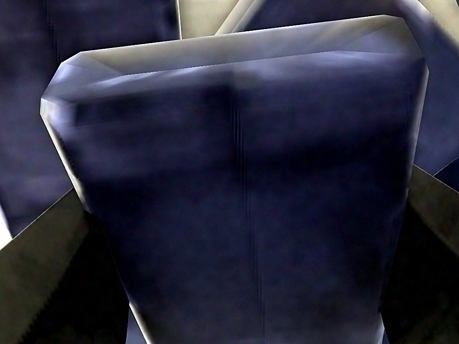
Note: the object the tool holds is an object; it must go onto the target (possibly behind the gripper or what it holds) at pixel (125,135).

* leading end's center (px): (252, 199)
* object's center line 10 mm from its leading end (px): (255, 256)
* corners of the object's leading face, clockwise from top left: (71, 48), (401, 7), (367, 294), (168, 308)
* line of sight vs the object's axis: 42°
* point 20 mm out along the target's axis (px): (114, 220)
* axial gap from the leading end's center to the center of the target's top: 13.5 mm
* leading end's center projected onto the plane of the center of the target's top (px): (240, 147)

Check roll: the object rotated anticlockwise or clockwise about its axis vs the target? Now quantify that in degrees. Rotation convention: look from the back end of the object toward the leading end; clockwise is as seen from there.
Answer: 6° anticlockwise

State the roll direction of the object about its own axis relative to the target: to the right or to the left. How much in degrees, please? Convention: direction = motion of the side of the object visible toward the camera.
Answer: 6° left

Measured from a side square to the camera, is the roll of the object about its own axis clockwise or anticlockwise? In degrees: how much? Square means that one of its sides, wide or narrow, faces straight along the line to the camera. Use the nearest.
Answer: 4° anticlockwise

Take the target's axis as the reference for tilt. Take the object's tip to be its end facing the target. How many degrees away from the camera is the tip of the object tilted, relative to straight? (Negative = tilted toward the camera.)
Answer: -5°

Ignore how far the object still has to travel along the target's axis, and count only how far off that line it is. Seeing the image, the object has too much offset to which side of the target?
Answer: The right

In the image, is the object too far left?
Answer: No

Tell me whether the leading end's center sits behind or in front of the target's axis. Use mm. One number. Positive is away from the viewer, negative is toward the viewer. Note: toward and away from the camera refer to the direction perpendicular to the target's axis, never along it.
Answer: 3.2

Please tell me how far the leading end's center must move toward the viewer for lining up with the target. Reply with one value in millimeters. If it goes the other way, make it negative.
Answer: 3.2

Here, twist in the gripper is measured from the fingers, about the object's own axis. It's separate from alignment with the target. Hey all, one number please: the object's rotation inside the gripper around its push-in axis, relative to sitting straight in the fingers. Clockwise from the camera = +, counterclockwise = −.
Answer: -6°

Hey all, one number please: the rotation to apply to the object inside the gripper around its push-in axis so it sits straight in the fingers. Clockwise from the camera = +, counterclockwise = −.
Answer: 6°
